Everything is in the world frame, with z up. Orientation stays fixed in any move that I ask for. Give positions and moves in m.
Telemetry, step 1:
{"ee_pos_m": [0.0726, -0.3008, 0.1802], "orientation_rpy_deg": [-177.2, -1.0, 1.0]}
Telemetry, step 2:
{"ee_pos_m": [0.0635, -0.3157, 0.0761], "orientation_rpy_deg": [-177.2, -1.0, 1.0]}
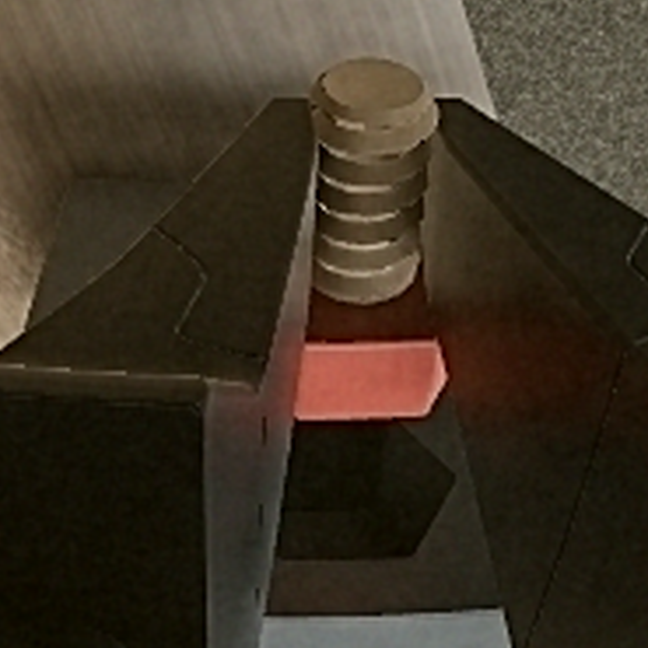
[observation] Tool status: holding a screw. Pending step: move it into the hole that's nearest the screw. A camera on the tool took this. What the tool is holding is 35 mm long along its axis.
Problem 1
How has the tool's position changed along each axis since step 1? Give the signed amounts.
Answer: [-0.0091, -0.0149, -0.1041]
